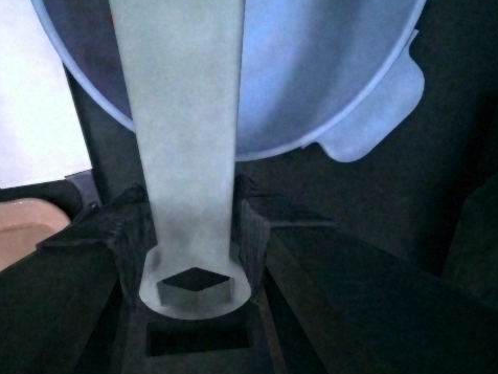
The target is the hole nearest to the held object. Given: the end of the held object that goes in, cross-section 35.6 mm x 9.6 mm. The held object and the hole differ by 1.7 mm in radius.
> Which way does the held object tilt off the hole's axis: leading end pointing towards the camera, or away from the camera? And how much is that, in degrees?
0 deg
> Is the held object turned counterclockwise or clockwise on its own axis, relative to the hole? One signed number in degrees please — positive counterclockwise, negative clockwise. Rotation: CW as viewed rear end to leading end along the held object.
-2
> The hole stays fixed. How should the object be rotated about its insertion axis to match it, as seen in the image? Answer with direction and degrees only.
counterclockwise 2 degrees
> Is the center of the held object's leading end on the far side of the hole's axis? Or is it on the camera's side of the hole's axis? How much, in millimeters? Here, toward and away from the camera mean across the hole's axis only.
Far side, 8 mm
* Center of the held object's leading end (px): (198, 308)
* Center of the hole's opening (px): (199, 334)
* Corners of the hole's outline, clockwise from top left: (146, 322), (248, 313), (255, 346), (145, 357)
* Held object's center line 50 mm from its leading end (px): (191, 214)
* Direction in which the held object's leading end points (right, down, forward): [0.03, 0.70, 0.71]
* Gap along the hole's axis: 3 mm
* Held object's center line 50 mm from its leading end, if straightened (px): (192, 213)
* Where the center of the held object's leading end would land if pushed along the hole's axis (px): (198, 313)
